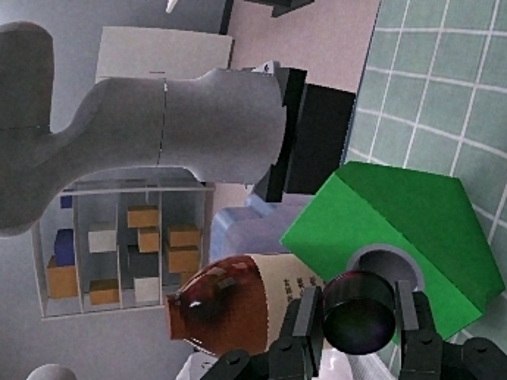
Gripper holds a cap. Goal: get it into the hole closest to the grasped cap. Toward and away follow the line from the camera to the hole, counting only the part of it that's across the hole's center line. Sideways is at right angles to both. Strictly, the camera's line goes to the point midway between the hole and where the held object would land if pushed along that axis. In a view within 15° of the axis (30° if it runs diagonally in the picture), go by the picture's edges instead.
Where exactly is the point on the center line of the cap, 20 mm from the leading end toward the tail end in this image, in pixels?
(358, 328)
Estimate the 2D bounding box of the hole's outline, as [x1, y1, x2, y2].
[351, 249, 417, 309]
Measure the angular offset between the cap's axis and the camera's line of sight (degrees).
35°
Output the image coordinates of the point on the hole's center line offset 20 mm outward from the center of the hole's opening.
(373, 301)
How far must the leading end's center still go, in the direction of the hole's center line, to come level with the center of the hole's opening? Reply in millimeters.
31.7 mm
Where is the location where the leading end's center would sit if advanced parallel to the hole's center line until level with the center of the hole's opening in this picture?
(377, 267)
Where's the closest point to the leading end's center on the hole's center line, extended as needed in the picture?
(366, 314)
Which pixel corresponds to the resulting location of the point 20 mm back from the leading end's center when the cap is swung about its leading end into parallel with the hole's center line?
(343, 326)
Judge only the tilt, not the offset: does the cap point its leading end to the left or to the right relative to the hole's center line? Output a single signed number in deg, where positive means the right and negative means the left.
-17
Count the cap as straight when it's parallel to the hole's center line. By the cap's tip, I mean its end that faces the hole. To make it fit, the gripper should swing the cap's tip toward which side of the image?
Right
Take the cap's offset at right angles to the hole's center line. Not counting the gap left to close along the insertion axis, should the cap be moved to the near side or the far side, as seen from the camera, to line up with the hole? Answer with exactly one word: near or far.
far
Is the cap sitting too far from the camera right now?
No
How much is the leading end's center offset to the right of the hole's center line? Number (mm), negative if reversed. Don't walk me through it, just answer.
-6.1
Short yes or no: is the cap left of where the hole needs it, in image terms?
Yes
